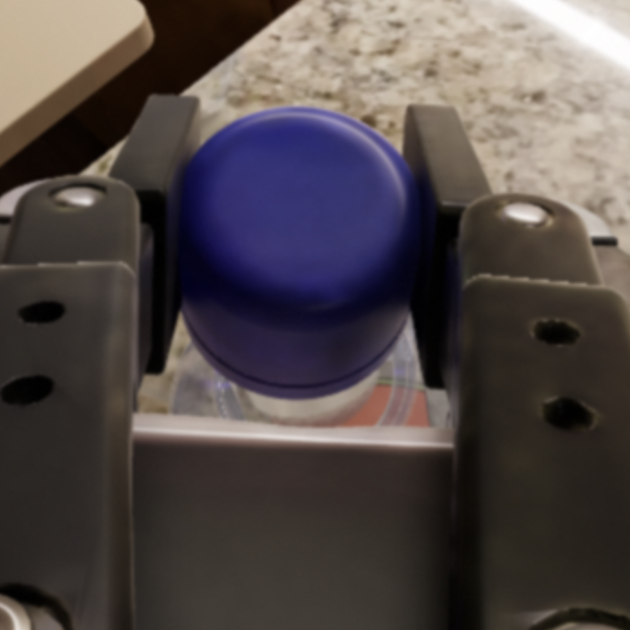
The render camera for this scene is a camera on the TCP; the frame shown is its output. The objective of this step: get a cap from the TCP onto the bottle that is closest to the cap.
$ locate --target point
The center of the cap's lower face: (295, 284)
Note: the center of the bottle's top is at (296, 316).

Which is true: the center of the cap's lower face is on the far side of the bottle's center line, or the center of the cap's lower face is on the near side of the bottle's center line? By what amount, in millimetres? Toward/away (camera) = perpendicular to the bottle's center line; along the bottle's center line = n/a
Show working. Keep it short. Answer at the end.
Bottom at (295, 284), bottle at (296, 316)
Gap along the axis ≈ 13.8 mm
Pushed straight on, it lands at (308, 330)
Its miss has a component of 17.0 px to the near side
Scale that way ≈ 6.44 px/mm
Offset = 17.0 / 6.44 = 2.6 mm
Answer: near side, 2.6 mm
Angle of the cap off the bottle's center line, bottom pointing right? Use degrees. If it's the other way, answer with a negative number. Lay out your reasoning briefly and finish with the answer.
Bottom at (295, 284)
20 mm back along its center line: (298, 206)
If it were straight, that would be at (270, 205)
The difference has a component of 26.4 px right
At about 8.34 px/mm, that's 26.4 / 8.34 = 3.2 mm
Its upper end leans asin(3.2 / 20) = 9° that way, so its bottom points left
Answer: -9
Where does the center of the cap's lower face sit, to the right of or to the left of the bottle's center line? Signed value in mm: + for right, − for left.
1.2
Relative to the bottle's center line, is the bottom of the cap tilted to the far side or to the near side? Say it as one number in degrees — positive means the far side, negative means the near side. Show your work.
Bottom at (295, 284)
20 mm back along its center line: (298, 206)
If it were straight, that would be at (270, 205)
The difference has a component of 8.0 px to the near side
At about 7.1 px/mm, that's 8.0 / 7.1 = 1.1 mm
Its upper end leans asin(1.1 / 20) = 3° that way, so its bottom points to the far side
Answer: 3
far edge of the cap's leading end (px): (265, 188)
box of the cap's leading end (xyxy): [179, 185, 411, 400]
